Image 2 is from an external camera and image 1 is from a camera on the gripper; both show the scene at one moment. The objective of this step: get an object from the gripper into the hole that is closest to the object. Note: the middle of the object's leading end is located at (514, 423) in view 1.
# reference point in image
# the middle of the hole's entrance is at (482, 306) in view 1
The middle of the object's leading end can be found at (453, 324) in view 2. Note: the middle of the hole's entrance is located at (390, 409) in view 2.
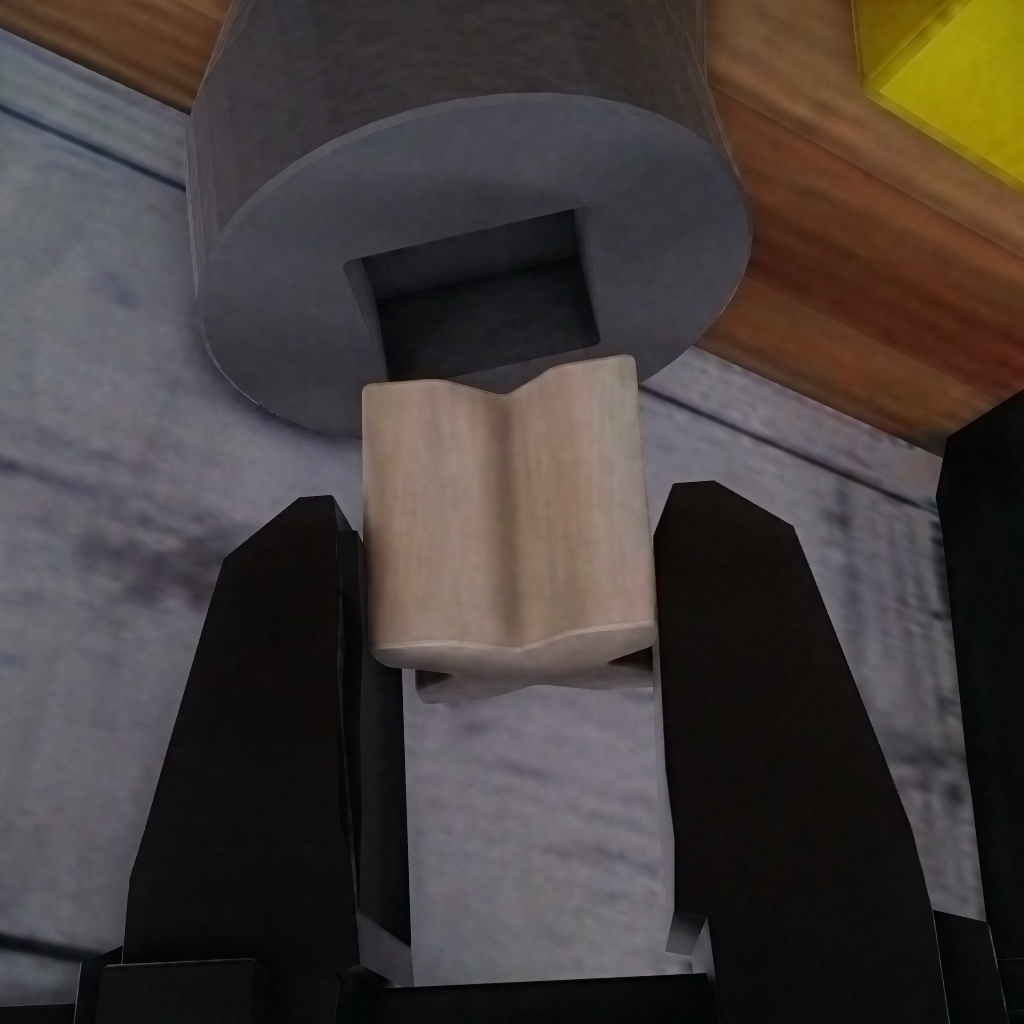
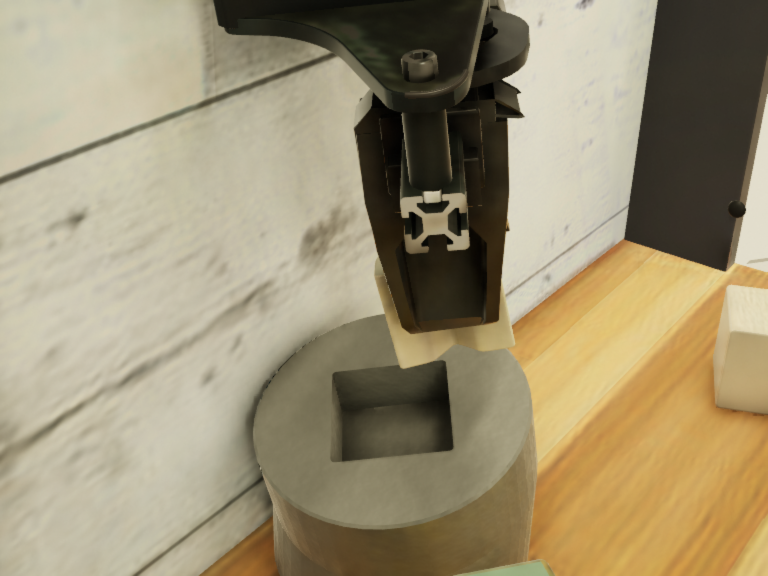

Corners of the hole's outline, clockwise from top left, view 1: (339, 260), (591, 204), (601, 345), (391, 390)
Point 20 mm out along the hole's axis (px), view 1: (512, 450)
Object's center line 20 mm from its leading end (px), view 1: (524, 622)
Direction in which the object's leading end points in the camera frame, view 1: [-0.05, -0.94, 0.34]
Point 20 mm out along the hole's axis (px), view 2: (377, 351)
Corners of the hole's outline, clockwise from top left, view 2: (332, 372), (447, 359), (453, 450), (329, 463)
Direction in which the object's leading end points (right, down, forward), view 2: [0.23, 0.80, 0.55]
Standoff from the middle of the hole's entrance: 27 mm
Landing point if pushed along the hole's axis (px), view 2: (465, 404)
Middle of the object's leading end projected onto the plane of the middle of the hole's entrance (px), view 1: (468, 210)
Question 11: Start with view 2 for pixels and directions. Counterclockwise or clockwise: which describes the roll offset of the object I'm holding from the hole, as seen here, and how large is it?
Counterclockwise, 3°.
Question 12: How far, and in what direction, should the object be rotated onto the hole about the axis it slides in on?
3 degrees clockwise
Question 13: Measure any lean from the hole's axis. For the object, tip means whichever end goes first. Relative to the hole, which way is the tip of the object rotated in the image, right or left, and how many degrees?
Right, 4 degrees
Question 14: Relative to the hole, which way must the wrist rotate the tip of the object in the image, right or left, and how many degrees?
Left, 4 degrees
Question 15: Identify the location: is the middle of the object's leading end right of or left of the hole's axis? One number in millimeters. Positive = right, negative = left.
+18
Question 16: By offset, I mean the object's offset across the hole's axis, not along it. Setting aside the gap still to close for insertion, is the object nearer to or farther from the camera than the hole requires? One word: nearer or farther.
nearer
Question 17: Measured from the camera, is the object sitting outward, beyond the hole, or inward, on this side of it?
Inward
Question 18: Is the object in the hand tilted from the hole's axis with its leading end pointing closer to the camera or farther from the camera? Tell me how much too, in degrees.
Closer, 9°
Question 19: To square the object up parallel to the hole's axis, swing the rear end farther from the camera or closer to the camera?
Closer
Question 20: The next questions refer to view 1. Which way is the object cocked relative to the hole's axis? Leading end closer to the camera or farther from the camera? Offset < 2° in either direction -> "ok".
Closer
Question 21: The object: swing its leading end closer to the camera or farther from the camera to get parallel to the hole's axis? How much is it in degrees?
Farther, 5°
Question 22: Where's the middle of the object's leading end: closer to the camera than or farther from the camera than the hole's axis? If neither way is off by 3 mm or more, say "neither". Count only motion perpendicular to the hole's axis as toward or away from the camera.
Closer
